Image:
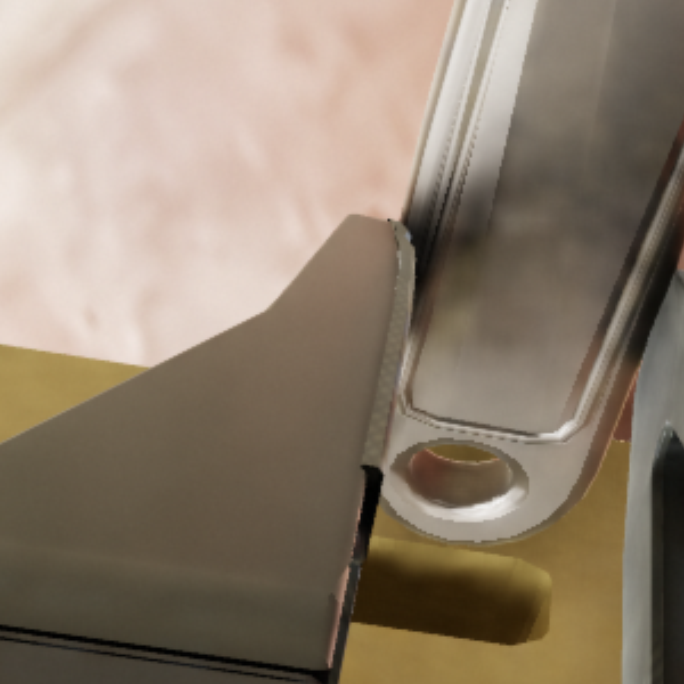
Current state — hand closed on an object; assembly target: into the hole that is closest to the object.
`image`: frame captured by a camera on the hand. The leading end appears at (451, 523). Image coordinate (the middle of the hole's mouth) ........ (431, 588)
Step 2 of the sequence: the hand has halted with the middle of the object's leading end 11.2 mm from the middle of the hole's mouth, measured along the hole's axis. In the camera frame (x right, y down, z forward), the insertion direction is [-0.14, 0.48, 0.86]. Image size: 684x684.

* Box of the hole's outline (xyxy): [308, 534, 552, 644]
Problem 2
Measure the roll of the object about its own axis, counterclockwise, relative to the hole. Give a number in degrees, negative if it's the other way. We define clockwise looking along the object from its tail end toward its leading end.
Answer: -1
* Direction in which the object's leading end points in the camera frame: [-0.18, 0.59, 0.79]
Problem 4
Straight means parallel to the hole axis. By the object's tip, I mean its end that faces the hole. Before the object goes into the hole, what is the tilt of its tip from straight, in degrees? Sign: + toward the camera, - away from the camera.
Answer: +7°
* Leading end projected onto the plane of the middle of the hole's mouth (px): (437, 569)
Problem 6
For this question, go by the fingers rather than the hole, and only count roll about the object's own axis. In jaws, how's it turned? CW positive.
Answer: +2°
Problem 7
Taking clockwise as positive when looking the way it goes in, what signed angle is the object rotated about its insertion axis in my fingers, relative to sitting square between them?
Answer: 2°
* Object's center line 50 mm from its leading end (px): (560, 177)
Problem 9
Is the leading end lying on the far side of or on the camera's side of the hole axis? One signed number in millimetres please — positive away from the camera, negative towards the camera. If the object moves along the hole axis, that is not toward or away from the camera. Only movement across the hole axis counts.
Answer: +2.3
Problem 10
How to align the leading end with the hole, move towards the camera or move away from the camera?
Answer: Towards
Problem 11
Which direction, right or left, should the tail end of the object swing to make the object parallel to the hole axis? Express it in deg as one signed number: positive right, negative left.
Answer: 0
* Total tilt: 7°
